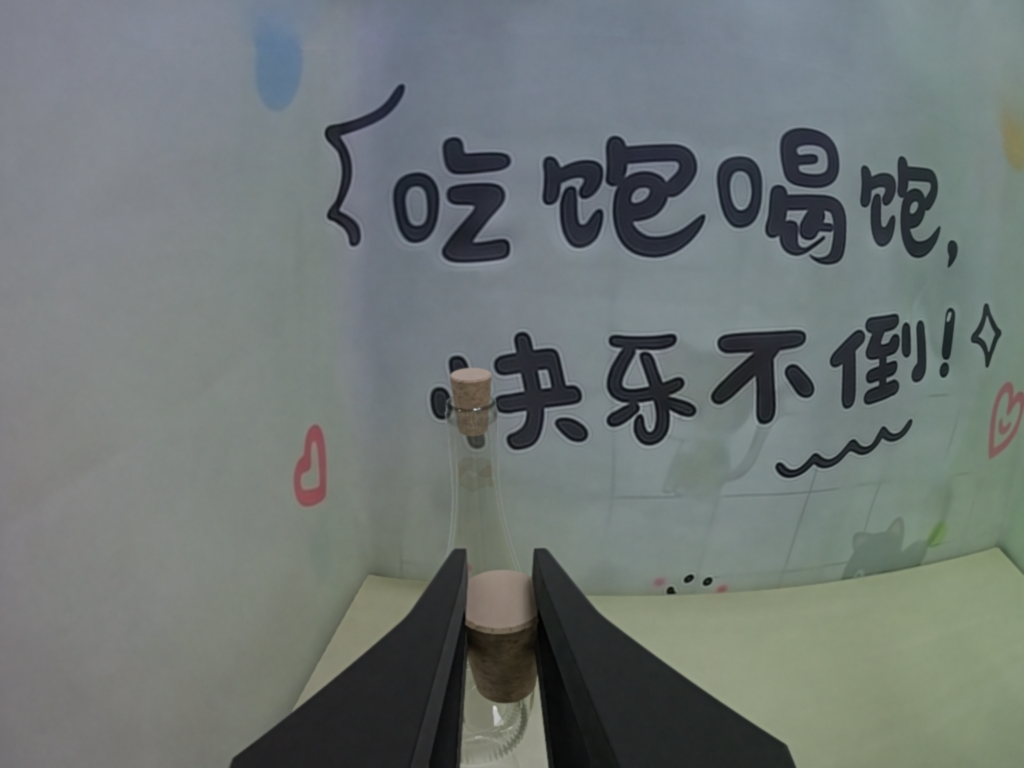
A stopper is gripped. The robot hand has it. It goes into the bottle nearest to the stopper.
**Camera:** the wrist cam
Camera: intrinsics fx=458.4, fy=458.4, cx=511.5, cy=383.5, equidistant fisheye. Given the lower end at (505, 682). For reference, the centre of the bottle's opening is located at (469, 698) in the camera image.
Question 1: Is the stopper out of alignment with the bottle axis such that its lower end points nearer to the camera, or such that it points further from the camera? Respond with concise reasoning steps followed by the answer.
If it were straight, the stopper would be seen about 33° from end-on
It's seen about 38° from end-on
Its back end leans 38 - 33 = 5° further from the camera, so its lower end points nearer to the camera
So: Nearer
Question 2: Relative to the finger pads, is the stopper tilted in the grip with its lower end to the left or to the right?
Right
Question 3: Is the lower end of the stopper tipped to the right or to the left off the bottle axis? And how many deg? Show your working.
Lower end at (505, 682)
30 mm back along its center line: (501, 607)
If it were straight, that would be at (502, 613)
The difference has a component of 0.6 px to the left
At about 4.25 px/mm, that's 0.6 / 4.25 = 0.1 mm
Its back end leans asin(0.1 / 30) = 0° that way
So: 0 deg
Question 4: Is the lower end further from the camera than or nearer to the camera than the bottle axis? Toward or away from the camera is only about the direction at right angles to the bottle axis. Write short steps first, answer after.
Lower end at (505, 682), bottle at (469, 698)
Gap along the axis ≈ 1.4 mm
Pushed straight in, it lands at (505, 684)
Its miss has a component of 11.0 px further from the camera
Scale that way ≈ 2.87 px/mm
Offset = 11.0 / 2.87 = 3.8 mm
So: Further
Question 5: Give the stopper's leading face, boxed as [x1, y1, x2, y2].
[475, 660, 536, 705]
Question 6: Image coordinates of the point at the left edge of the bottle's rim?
(428, 700)
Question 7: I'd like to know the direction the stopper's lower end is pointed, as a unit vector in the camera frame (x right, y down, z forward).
[0.03, 0.96, 0.26]
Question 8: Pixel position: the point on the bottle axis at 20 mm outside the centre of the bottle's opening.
(462, 657)
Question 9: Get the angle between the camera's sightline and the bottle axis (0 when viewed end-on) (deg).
32 deg
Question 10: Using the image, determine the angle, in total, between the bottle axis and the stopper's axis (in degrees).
4 deg
